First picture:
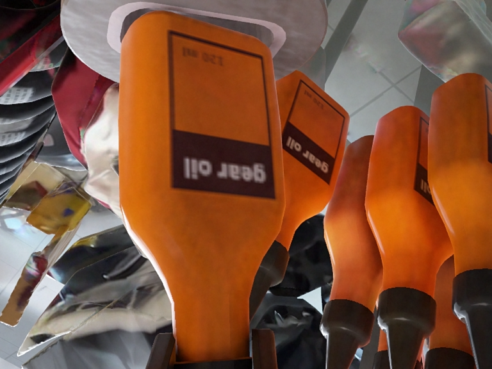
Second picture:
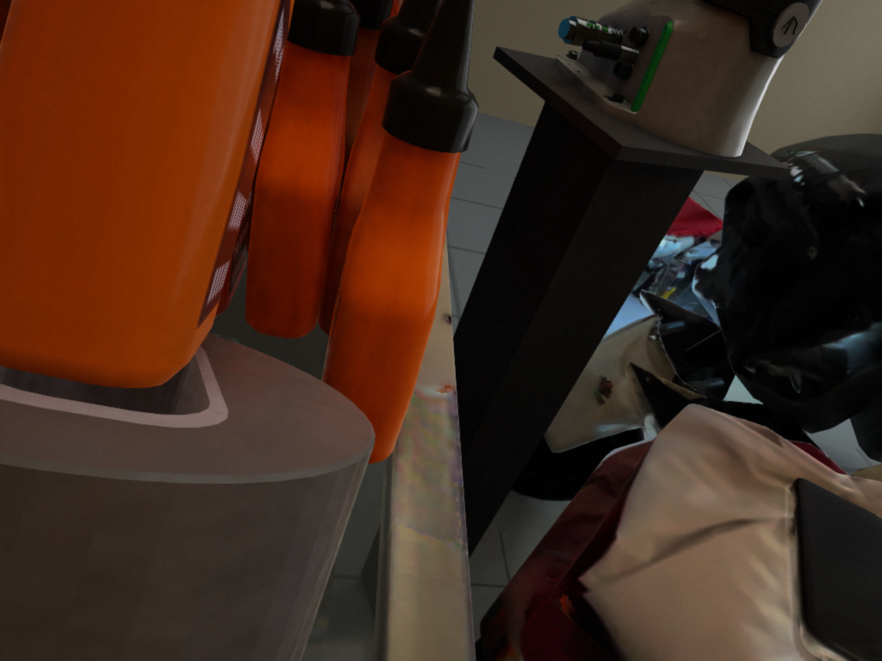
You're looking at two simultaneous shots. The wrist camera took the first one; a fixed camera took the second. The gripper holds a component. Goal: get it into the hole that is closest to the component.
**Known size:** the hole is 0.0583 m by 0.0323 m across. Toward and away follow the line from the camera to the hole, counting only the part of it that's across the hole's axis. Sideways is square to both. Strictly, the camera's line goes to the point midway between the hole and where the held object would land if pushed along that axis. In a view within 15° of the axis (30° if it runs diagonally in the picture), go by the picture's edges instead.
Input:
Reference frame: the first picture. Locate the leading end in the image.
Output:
(198, 43)
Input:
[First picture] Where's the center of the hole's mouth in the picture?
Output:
(198, 40)
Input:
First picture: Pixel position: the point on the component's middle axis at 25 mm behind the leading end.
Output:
(201, 101)
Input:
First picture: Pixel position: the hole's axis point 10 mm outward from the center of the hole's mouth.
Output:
(198, 63)
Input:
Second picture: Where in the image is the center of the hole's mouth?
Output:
(106, 352)
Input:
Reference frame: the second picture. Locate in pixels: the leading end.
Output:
(105, 342)
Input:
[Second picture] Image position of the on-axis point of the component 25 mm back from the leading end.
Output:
(139, 204)
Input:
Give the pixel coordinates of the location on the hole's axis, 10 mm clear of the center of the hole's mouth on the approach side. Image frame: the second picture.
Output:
(123, 299)
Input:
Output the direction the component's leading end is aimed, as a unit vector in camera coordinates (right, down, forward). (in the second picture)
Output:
[-0.28, 0.96, 0.08]
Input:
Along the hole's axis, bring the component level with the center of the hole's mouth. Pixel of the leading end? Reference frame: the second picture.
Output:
(102, 352)
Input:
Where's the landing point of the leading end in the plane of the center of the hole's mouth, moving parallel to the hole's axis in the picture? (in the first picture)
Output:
(198, 39)
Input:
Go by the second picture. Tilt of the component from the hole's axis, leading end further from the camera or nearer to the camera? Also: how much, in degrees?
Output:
0 deg
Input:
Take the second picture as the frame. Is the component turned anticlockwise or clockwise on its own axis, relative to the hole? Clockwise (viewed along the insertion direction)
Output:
clockwise
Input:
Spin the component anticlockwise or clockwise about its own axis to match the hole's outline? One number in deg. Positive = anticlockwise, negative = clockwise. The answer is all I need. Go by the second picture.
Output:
11
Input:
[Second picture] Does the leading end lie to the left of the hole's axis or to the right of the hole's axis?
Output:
left
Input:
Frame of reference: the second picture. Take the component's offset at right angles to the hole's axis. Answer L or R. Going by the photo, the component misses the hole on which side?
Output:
L
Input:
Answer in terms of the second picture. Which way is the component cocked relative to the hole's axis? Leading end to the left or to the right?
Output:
right
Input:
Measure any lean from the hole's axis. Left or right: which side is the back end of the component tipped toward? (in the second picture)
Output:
Left
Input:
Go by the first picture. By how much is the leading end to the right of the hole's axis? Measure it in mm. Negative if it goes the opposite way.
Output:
0.1
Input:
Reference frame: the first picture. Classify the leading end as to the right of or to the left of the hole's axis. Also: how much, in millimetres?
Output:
0.1 mm right
